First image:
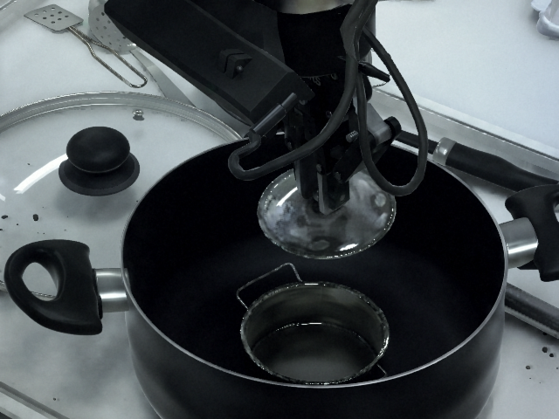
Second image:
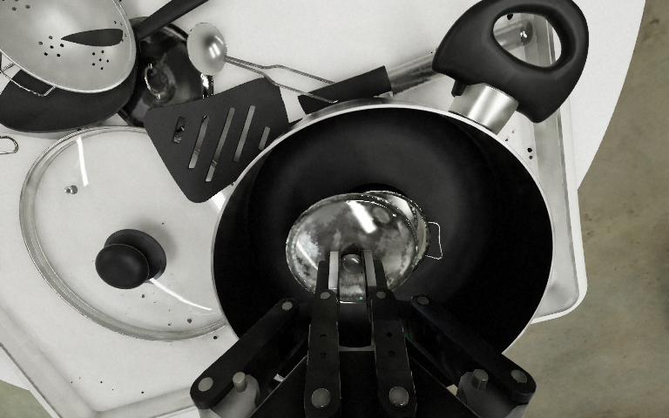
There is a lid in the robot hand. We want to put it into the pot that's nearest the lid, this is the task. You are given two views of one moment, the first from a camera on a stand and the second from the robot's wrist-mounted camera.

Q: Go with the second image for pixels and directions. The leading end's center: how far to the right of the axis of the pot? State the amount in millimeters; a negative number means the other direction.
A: -16.4

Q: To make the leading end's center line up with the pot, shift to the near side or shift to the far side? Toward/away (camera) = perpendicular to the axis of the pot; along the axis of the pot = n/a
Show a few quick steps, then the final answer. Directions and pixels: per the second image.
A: The second image: leading end at (352, 252), pot at (380, 281)
The first image: leading end at (326, 210), pot at (313, 249)
Let g be the gap along the axis, d the offset away from the second image's camera, and s the offset to the right in the second image
s ≈ -16.4 mm
In the second image it looks -22.3 mm out along the axis: 0.57 g + 0.82 d + 0.05 s = -22.3
In the first image it looks 25.3 mm out along the axis: 0.76 g - 0.49 d - 0.44 s = 25.3
Solving: g = 4.8 mm, d = -29.5 mm
Answer: Far side

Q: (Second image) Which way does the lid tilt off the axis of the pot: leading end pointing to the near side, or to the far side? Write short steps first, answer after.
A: Leading end at (352, 252)
10 mm back along its center line: (352, 261)
If it were straight, that would be at (352, 260)
The difference has a component of 1.5 px to the far side
At about 1.36 px/mm, that's 1.5 / 1.36 = 1.1 mm
Its tail end leans asin(1.1 / 10) = 6° that way, so its leading end points to the near side
Answer: Near side
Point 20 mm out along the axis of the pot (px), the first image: (314, 224)
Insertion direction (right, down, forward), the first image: [-0.01, 0.77, 0.64]
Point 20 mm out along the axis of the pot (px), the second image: (384, 298)
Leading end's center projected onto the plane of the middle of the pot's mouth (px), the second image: (351, 249)
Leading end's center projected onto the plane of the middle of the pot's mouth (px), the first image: (326, 216)

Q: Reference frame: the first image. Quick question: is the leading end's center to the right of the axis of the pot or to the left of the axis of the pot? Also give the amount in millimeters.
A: 7.3 mm right

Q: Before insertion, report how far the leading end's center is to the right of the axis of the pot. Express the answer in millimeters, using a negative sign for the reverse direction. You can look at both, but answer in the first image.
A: +7.3

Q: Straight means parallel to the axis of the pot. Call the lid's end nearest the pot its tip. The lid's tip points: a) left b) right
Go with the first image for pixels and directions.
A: b

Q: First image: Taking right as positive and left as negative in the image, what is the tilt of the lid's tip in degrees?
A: 4°
